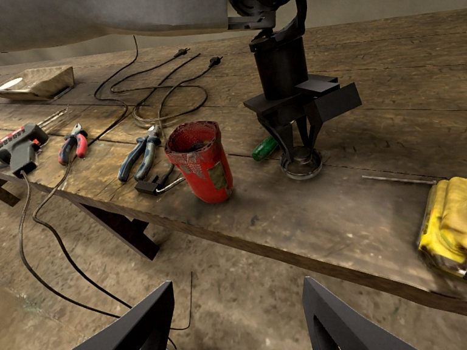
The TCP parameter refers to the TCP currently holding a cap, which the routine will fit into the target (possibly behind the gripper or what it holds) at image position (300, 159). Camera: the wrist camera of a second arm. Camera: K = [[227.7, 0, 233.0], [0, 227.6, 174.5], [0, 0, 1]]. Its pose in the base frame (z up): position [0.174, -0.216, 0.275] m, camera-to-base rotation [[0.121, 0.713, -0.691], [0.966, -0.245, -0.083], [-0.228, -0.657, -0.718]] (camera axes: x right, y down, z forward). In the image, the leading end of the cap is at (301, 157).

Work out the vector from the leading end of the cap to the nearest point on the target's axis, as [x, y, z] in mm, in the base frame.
[1.0, -0.8, 0.0]
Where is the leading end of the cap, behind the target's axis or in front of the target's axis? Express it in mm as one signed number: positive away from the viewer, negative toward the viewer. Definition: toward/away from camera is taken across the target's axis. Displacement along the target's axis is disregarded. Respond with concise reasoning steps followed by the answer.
Leading end at (301, 157), target at (300, 159)
Gap along the axis ≈ 2.6 mm
Pushed straight in, it lands at (301, 158)
Its miss has a component of 0.5 px away from the viewer
Scale that way ≈ 0.47 px/mm
Offset = 0.5 / 0.47 = 1.1 mm
Answer: 1.1
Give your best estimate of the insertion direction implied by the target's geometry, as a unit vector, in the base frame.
[0.00, 0.00, -1.00]
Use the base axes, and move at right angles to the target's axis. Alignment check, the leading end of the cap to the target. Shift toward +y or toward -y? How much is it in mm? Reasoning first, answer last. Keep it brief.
Move to the right ≈ -0.4 mm, along [0.30, 0.95, 0.00]
Move away from the viewer ≈ -1.1 mm, along [-0.95, 0.30, 0.00]
y: -0.4 × 0.95 + -1.1 × 0.3 = -0.7 mm
Answer: -y, 0.7 mm
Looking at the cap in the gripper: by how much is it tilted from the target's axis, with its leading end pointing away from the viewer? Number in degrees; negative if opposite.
-4
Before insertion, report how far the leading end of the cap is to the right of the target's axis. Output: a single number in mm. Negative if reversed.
0.4
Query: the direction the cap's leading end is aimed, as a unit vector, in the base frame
[0.09, 0.03, -1.00]
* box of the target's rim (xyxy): [281, 146, 321, 174]
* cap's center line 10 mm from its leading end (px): (300, 152)
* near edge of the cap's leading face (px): (301, 164)
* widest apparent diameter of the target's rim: 40 px
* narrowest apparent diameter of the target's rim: 27 px
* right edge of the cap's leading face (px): (312, 156)
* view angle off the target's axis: 45 deg
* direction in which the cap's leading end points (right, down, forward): [0.27, 0.71, 0.65]
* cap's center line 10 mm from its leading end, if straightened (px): (300, 152)
